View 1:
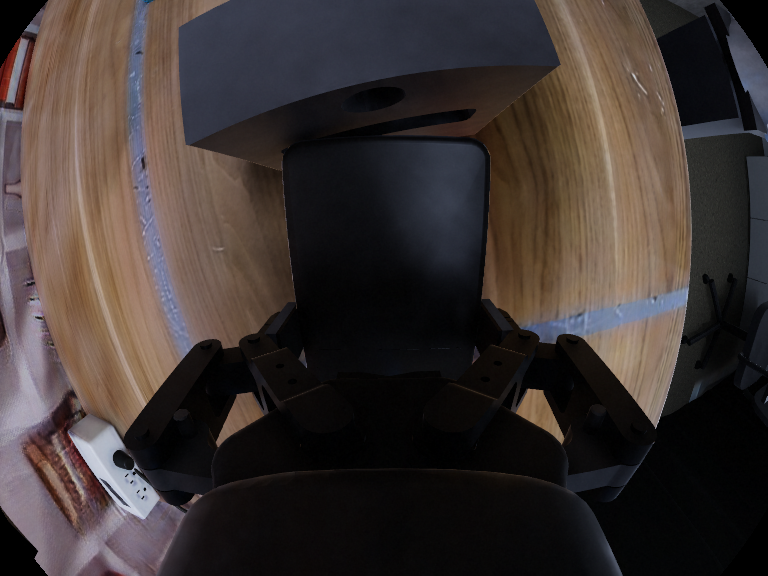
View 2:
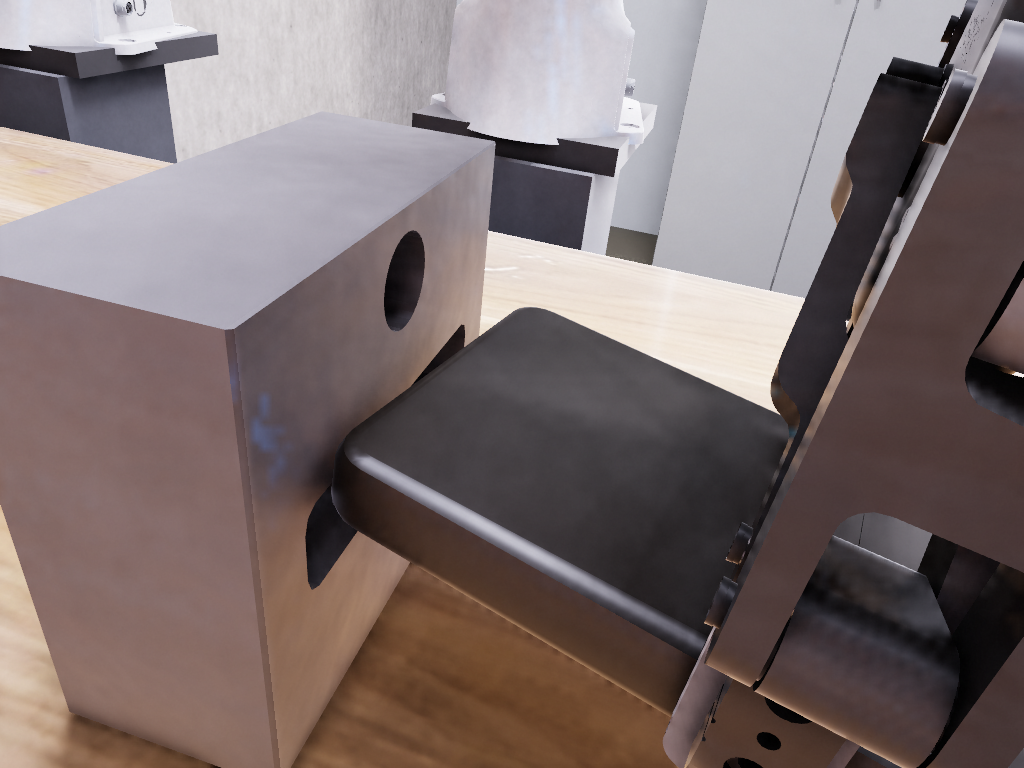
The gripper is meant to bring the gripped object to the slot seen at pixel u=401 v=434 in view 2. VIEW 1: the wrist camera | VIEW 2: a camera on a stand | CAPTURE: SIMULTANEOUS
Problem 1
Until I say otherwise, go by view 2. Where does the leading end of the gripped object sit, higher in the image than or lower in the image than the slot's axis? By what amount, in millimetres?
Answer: Higher, 13.2 mm
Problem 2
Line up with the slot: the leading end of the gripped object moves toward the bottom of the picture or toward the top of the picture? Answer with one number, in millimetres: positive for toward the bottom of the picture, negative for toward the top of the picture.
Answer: 13.2
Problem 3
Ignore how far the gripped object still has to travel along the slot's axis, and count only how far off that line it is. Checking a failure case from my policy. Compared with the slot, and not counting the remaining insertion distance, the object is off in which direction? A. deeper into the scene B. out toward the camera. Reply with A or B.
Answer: B
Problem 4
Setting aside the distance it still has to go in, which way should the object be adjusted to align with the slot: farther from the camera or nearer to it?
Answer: Farther
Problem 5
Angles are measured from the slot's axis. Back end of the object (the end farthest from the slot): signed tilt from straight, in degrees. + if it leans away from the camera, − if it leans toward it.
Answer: -5°
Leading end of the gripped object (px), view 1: (385, 136)
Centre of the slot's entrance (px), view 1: (378, 129)
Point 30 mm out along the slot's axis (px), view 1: (393, 192)
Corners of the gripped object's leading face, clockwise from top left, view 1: (288, 141), (483, 137), (473, 140), (298, 143)
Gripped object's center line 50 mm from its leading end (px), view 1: (387, 254)
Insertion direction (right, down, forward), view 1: [-0.21, -0.95, -0.25]
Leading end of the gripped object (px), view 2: (436, 384)
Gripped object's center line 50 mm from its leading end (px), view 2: (635, 486)
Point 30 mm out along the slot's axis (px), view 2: (522, 465)
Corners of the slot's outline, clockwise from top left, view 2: (466, 318), (461, 383), (309, 600), (303, 516)
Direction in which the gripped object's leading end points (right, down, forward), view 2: [-0.86, -0.42, 0.28]
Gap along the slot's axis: 7.4 mm
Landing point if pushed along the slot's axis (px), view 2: (406, 377)
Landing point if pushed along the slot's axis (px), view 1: (381, 119)
